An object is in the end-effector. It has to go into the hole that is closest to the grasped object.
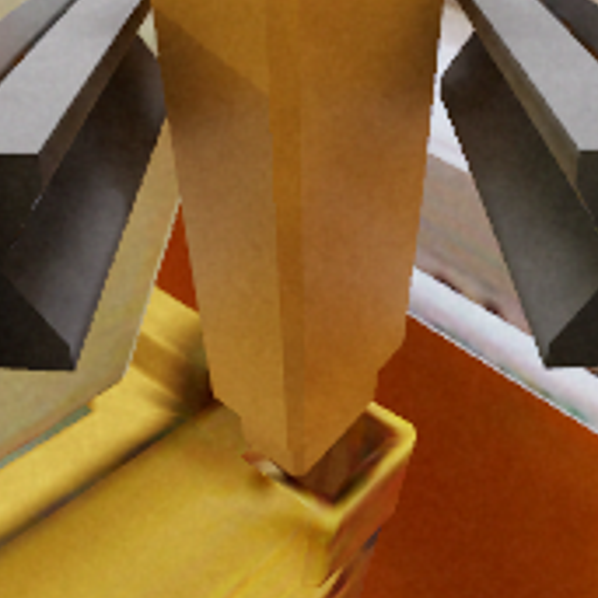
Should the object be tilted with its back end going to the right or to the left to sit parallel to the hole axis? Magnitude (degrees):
4° right
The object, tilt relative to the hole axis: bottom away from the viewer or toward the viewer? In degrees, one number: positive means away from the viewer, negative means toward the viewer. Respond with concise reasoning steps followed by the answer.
If it were straight, the object would be seen about 46° from end-on
It's seen about 30° from end-on
Its back end leans 46 - 30 = 16° toward the viewer, so its bottom points away from the viewer
=> 16
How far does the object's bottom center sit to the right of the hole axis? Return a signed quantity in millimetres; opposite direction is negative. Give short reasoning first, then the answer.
Bottom at [310, 414], hole at [330, 444]
Gap along the axis ≈ 16.3 mm
Pushed straight in, it lands at [301, 466]
Its miss has a component of 24.8 px to the left
Scale that way ≈ 4.56 px/mm
Offset = 24.8 / 4.56 = 5.4 mm
=> -5.4
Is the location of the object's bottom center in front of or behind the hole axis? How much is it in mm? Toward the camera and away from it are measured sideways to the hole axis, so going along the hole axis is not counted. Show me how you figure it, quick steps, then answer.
Bottom at [310, 414], hole at [330, 444]
Gap along the axis ≈ 16.3 mm
Pushed straight in, it lands at [301, 466]
Its miss has a component of 26.6 px toward the viewer
Scale that way ≈ 3.26 px/mm
Offset = 26.6 / 3.26 = 8.2 mm
=> 8.2 mm in front
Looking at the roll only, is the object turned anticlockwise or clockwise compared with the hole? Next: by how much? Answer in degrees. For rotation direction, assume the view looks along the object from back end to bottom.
1° clockwise
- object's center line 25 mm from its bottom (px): [309, 346]
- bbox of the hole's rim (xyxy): [261, 396, 395, 498]
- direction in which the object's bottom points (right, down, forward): [0.02, 0.74, 0.67]
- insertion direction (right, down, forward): [-0.10, 0.89, 0.45]
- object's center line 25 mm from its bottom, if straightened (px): [325, 319]
